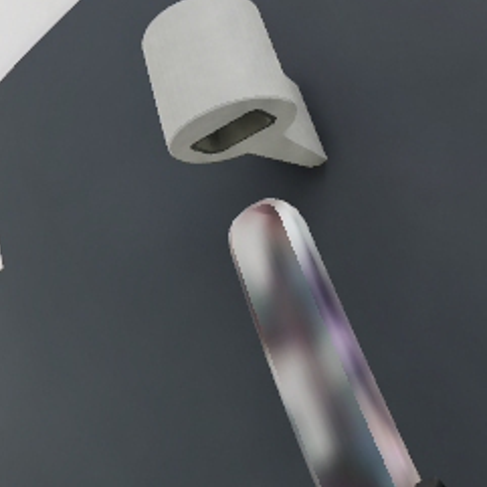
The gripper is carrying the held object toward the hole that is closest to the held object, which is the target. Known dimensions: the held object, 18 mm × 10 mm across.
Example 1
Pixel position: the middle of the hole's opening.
(234, 133)

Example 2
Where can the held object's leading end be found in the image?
(258, 210)

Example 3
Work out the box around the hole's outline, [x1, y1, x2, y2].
[197, 113, 270, 151]

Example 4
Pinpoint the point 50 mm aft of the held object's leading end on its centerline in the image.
(334, 405)

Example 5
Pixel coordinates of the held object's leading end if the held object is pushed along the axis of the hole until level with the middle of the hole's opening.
(228, 123)

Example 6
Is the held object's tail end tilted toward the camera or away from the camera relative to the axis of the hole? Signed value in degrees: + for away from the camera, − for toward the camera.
-19

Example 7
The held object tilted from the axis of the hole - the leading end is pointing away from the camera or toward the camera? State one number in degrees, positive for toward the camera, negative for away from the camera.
-19

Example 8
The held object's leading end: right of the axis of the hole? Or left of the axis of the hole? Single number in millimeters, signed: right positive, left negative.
-0.6

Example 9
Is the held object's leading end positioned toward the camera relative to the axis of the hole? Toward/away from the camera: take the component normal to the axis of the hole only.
yes

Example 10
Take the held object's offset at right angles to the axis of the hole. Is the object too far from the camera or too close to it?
Too close to the camera, by 7.3 mm.
